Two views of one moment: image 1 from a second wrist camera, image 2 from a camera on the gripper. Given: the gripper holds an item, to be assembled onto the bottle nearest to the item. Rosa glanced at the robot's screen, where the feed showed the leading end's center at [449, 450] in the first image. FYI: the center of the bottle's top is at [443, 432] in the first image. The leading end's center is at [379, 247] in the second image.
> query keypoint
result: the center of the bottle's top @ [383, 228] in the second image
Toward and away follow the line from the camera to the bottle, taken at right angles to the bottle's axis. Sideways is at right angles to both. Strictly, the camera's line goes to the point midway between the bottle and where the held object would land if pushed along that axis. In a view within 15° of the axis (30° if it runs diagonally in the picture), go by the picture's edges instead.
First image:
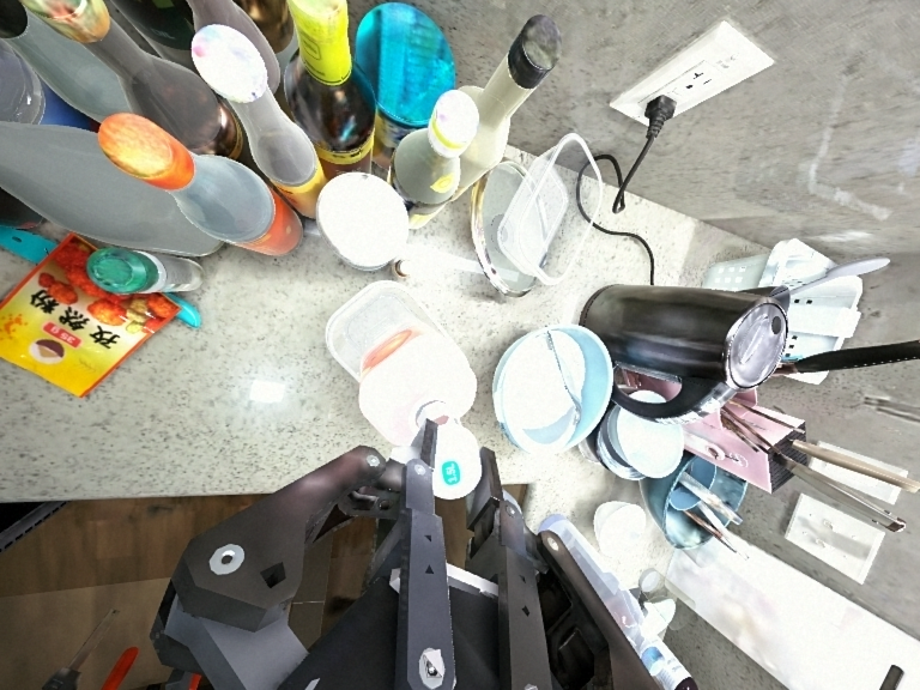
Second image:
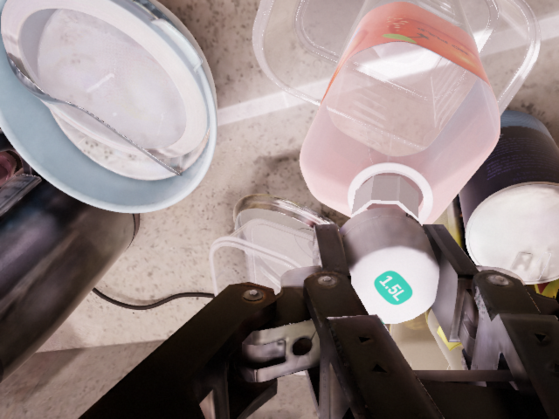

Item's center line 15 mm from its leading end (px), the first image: [450, 465]
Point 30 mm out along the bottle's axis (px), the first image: [458, 460]
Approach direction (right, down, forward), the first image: [-0.31, -0.20, 0.93]
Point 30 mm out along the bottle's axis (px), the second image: [379, 282]
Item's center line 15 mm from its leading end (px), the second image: [388, 273]
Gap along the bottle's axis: 15.5 mm
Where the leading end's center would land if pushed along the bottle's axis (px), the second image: [382, 222]
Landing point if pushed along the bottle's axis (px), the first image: [442, 436]

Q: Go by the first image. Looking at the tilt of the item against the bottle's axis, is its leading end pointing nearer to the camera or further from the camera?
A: Further

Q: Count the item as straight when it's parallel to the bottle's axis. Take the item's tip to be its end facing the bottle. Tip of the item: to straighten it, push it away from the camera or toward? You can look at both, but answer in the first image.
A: Toward

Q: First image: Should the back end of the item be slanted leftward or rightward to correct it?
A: It should be slanted rightward.

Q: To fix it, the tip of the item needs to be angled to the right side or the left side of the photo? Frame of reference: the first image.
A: It needs to be angled to the left side.

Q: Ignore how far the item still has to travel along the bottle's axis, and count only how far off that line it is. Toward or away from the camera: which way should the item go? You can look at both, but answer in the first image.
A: Toward the camera

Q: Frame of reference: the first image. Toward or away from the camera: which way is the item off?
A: Away from the camera
